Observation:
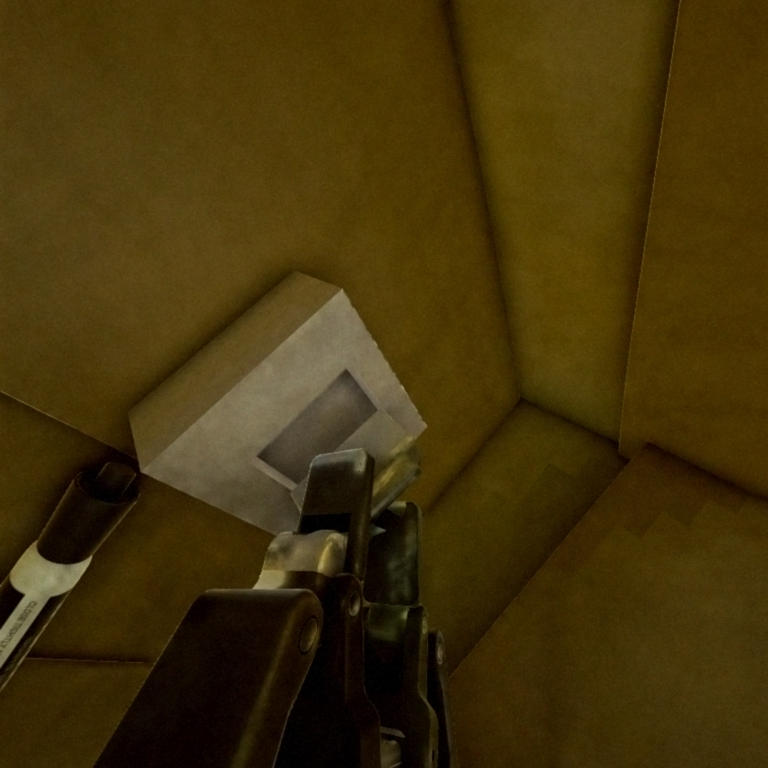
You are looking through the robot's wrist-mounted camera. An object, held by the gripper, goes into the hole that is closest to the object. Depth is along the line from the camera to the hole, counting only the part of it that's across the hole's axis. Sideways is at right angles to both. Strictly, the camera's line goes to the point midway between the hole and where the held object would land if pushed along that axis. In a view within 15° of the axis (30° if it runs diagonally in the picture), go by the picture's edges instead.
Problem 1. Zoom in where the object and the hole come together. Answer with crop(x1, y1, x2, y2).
crop(170, 230, 530, 590)
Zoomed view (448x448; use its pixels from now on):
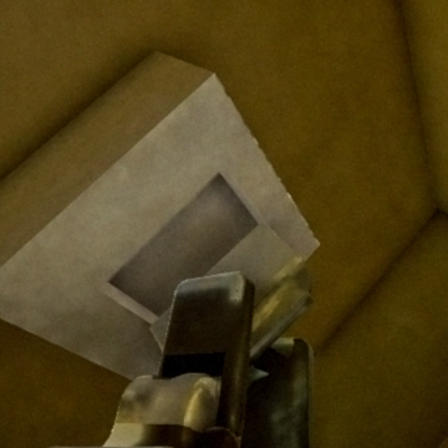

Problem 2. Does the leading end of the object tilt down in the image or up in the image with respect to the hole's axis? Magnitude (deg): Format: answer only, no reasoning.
Up, 4°

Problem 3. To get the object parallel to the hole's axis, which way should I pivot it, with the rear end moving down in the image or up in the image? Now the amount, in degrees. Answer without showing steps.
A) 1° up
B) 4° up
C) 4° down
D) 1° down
B

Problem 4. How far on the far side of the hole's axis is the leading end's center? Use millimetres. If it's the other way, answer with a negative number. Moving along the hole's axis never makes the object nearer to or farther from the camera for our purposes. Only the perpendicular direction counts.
+19.7
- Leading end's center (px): (237, 302)
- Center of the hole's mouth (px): (206, 265)
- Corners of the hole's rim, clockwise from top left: (98, 289), (225, 164), (285, 247), (191, 350)
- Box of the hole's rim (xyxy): [98, 164, 285, 350]
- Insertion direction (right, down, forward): [-0.61, -0.39, 0.69]
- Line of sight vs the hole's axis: 46°
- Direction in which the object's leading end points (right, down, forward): [-0.57, -0.45, 0.69]
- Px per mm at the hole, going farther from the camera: 2.4
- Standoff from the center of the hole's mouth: 2.3 mm
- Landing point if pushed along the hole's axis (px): (233, 298)
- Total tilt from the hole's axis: 4°
